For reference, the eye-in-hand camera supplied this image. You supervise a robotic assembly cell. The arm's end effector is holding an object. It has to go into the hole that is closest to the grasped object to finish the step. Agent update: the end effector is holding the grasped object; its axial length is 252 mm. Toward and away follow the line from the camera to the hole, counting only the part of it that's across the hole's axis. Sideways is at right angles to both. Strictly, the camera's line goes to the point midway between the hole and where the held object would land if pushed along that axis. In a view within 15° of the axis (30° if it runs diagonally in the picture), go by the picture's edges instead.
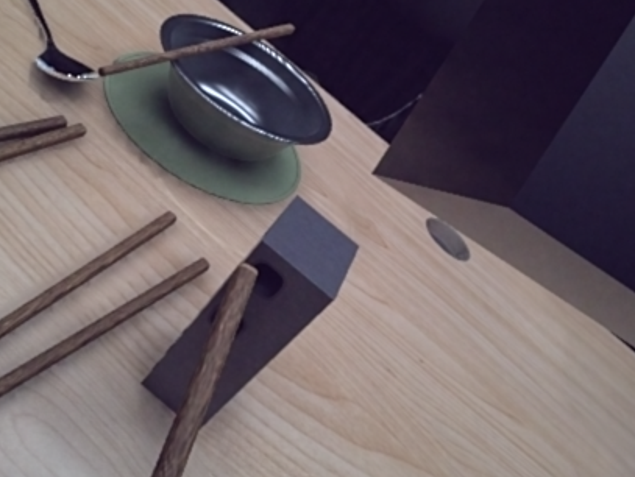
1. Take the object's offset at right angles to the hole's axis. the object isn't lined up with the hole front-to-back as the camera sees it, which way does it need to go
back, away from the camera
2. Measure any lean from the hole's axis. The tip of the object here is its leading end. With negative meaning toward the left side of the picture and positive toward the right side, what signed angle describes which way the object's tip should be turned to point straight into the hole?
+11°
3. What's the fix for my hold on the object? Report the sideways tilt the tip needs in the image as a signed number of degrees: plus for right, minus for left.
11°
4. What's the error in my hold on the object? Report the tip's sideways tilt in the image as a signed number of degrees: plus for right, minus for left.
-11°
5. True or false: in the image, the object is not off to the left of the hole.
False
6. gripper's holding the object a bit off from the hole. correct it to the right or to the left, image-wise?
to the right
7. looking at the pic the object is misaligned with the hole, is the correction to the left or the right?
to the right
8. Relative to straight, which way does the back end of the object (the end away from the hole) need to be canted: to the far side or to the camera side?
Camera side
